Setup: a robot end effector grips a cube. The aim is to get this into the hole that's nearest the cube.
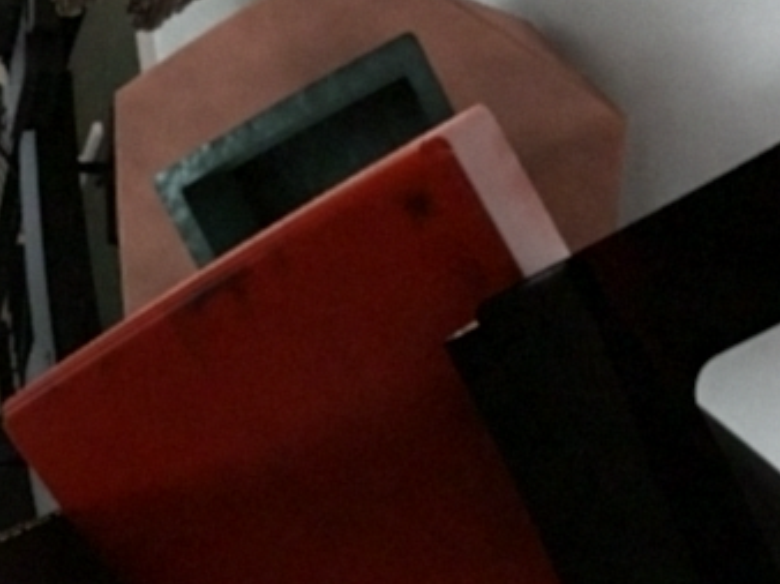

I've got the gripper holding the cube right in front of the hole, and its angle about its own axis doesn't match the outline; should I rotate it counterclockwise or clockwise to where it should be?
Rotate it 4° clockwise.
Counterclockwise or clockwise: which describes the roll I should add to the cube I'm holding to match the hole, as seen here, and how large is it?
Clockwise, 4°.
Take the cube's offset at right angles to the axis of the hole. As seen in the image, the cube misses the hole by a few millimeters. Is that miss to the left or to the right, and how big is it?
To the right, 19 mm
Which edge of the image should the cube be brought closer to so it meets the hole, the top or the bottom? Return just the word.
top
